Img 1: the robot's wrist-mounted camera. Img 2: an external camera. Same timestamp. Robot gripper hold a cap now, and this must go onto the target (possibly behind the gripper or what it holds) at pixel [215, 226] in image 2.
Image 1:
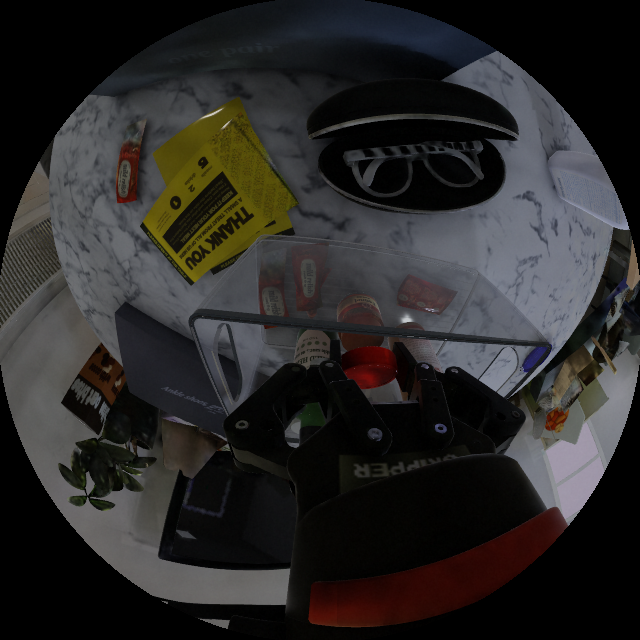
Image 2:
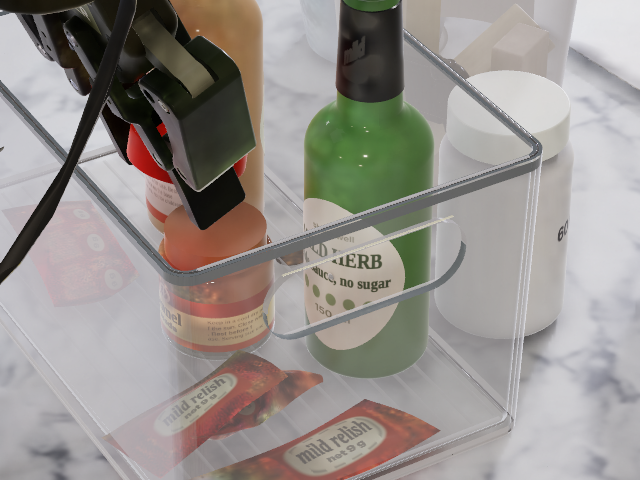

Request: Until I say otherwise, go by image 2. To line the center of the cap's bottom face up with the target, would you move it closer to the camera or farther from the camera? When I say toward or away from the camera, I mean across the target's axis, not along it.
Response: farther
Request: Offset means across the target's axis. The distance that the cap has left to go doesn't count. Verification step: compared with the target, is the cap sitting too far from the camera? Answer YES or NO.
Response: NO
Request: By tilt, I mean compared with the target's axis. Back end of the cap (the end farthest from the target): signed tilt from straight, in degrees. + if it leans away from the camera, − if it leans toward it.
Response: 6°
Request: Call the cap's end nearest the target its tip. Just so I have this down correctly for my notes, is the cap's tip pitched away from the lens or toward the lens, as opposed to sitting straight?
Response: Toward
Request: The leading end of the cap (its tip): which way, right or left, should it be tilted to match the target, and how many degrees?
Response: Right, 9°
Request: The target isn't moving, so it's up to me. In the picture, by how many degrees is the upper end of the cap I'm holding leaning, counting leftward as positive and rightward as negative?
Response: -9°
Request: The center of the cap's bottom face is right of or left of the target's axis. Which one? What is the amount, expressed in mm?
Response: left, 10 mm
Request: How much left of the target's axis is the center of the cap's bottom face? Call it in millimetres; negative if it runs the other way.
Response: 10
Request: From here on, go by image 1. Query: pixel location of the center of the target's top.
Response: x=363, y=339
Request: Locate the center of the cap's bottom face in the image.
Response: x=366, y=362
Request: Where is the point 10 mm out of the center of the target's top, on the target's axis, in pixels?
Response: x=364, y=347
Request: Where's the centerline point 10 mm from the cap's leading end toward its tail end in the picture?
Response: x=367, y=374
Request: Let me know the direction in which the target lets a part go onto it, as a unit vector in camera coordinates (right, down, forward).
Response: [0.02, -0.63, 0.78]
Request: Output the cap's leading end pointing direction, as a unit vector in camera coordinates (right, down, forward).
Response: [0.02, -0.76, 0.65]
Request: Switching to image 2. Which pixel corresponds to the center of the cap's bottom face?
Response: x=186, y=158
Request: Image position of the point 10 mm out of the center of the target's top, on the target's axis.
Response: x=214, y=205
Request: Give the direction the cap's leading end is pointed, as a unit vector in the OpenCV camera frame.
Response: [-0.15, 0.86, 0.48]
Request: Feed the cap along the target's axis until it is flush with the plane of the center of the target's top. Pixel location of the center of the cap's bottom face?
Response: x=189, y=245
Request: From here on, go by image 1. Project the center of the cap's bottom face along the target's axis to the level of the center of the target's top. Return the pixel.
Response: x=360, y=327
